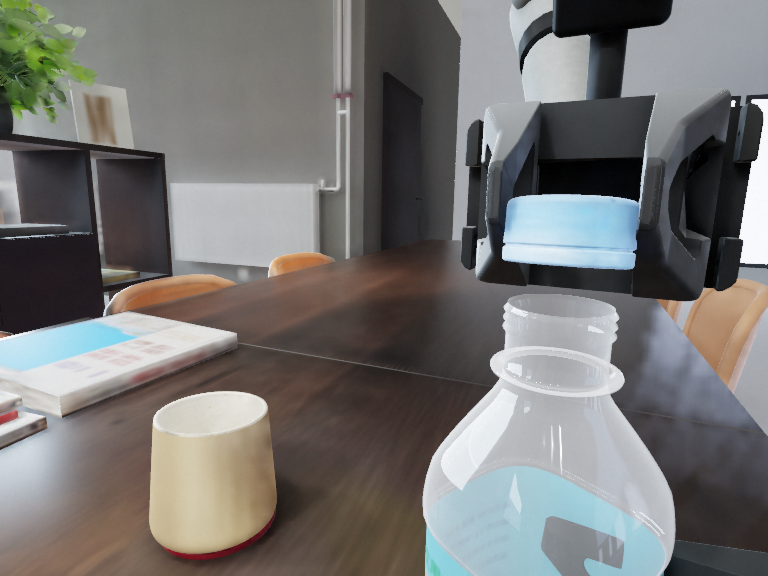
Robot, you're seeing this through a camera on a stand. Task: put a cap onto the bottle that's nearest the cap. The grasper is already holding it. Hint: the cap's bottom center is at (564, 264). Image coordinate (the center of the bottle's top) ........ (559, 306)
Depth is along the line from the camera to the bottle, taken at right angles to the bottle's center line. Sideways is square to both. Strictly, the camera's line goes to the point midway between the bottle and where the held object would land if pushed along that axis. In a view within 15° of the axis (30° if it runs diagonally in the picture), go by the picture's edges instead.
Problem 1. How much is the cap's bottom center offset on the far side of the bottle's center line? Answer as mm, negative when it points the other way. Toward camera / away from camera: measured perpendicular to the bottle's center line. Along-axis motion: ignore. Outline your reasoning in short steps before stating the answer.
Bottom at (564, 264), bottle at (559, 306)
Gap along the axis ≈ 10.4 mm
Pushed straight on, it lands at (561, 304)
Its miss has a component of 1.9 px away from the camera
Scale that way ≈ 0.81 px/mm
Offset = 1.9 / 0.81 = 2.3 mm
Answer: 2.3

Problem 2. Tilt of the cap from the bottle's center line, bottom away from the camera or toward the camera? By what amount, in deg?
Toward, 5°

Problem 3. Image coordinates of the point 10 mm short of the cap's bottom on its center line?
(568, 223)

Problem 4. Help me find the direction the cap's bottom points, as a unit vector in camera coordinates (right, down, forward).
[-0.06, 0.99, 0.11]

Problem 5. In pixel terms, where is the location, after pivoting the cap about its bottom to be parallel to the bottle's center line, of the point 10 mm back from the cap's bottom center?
(568, 223)

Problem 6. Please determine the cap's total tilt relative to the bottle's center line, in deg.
5°
